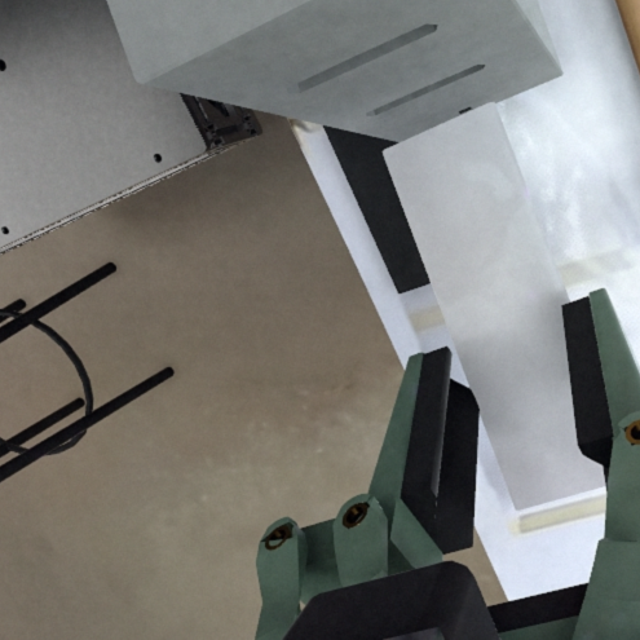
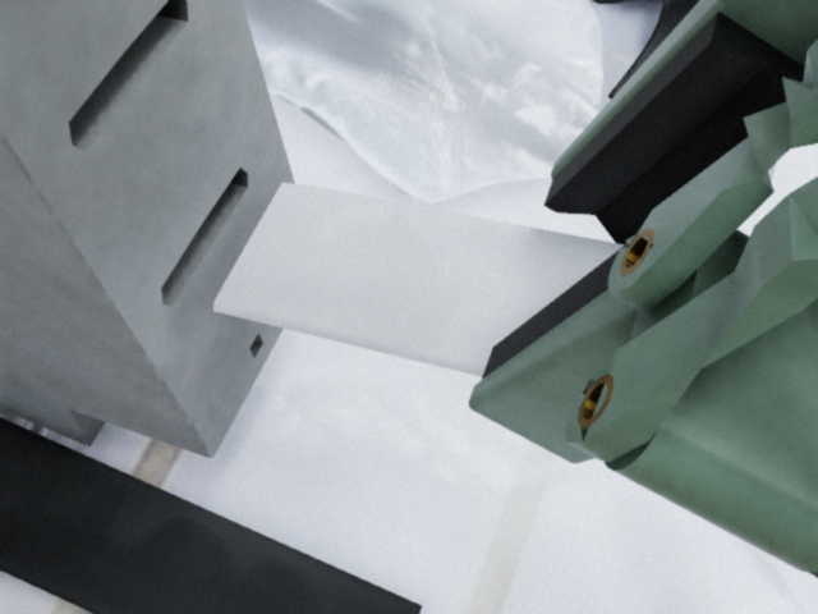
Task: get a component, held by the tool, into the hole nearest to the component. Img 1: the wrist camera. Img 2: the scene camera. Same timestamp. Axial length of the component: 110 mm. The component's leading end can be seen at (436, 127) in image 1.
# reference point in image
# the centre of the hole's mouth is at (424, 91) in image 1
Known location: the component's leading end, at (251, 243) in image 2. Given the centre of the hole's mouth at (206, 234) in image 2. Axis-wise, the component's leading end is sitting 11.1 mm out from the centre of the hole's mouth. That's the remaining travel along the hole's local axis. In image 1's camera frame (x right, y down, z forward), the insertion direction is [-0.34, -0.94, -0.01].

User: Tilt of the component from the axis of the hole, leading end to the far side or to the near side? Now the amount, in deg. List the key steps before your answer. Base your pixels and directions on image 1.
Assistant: If it were straight, the component would be seen about 79° from end-on
It's seen about 76° from end-on
Its rear end leans 79 - 76 = 3° to the near side, so its leading end points to the far side
So: 3° to the far side
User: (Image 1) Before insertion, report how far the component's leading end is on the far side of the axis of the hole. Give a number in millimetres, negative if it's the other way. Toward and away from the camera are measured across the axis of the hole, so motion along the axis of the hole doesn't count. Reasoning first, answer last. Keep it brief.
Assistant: Image 1: leading end at (436, 127), hole at (424, 91)
Image 2: leading end at (251, 243), hole at (206, 234)
Let g be the gap along the axis, d the offset away from image 1's camera, and s the offset to the right in image 1
s ≈ -0.1 mm
In image 1 it looks 10.6 mm out along the axis: 0.97 g + 0.25 d = 10.6
In image 2 it looks -0.6 mm across the axis (down is positive): 0.72 d - 0.69 s = -0.6
Solving: g = 11.2 mm, d = -0.9 mm
So: -0.9
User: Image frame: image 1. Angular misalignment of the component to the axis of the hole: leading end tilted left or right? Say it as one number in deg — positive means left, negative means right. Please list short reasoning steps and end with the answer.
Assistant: Leading end at (436, 127)
50 mm back along its center line: (498, 291)
If it were straight, that would be at (495, 292)
The difference has a component of 2.6 px right
At about 3.52 px/mm, that's 2.6 / 3.52 = 0.7 mm
Its rear end leans asin(0.7 / 50) = 1° that way, so its leading end points left
So: +1
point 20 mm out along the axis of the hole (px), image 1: (447, 157)
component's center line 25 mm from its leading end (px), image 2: (359, 266)
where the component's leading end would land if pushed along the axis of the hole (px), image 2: (206, 231)
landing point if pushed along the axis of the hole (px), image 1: (423, 90)
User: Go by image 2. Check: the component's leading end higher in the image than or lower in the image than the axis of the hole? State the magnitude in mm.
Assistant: 0.6 mm higher
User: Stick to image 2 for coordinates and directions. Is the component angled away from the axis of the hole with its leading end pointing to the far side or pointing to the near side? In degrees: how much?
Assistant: 1° to the far side
